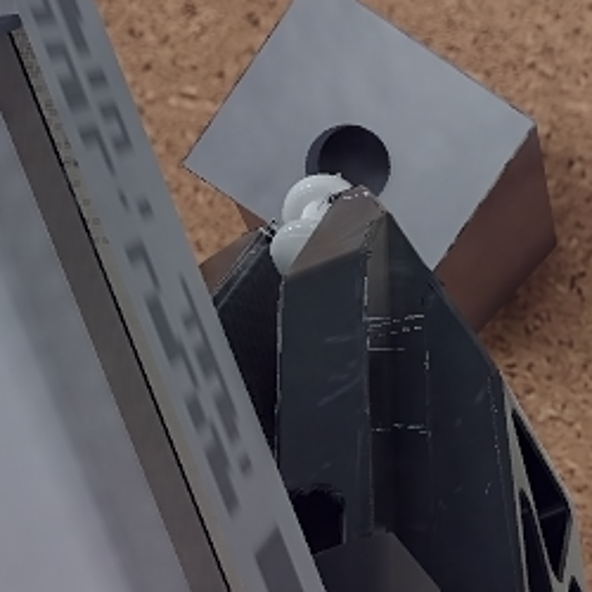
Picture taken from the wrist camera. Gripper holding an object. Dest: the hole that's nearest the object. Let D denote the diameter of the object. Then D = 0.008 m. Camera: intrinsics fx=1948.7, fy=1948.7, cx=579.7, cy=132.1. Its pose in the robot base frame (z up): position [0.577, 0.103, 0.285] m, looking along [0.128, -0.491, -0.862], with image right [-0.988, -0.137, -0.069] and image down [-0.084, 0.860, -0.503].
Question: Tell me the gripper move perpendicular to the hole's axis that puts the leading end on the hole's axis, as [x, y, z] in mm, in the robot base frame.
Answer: [1.6, 0.2, 0.2]
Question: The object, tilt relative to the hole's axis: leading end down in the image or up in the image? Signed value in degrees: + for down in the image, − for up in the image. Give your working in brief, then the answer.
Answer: Leading end at (339, 173)
10 mm back along its center line: (326, 206)
If it were straight, that would be at (330, 175)
The difference has a component of 30.8 px down in the image
At about 10.13 px/mm, that's 30.8 / 10.13 = 3.0 mm
Its rear end leans asin(3.0 / 10) = 17° that way, so its leading end points up in the image
Final answer: -17
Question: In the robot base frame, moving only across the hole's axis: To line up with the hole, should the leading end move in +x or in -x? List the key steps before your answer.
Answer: Move right ≈ -1.7 mm, along [-0.98, -0.15, -0.09]
Move down in the image ≈ 0.0 mm, along [-0.08, 0.86, -0.51]
x: -1.7 × -0.98 + 0.0 × -0.08 = 1.7 mm
Final answer: +x
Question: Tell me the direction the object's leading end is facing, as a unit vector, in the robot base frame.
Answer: [0.14, -0.74, -0.66]
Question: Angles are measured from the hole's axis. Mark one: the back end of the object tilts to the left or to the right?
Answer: left
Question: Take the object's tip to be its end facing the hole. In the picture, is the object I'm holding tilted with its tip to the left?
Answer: No
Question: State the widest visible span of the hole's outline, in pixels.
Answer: 85 px
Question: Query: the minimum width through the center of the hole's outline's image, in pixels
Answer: 84 px
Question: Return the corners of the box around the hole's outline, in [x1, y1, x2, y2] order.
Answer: [305, 124, 390, 208]
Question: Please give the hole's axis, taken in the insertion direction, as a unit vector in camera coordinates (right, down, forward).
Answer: [-0.03, -0.01, 1.00]
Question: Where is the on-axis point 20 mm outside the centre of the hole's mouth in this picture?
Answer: (331, 170)
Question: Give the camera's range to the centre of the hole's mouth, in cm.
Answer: 23.2 cm
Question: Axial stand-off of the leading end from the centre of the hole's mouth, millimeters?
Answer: Hard to tell when looking along the axis: probably 19 to 43 mm. A look from the side would help.
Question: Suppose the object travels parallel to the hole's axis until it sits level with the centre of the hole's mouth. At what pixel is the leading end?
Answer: (361, 166)
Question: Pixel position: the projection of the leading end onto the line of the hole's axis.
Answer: (323, 172)
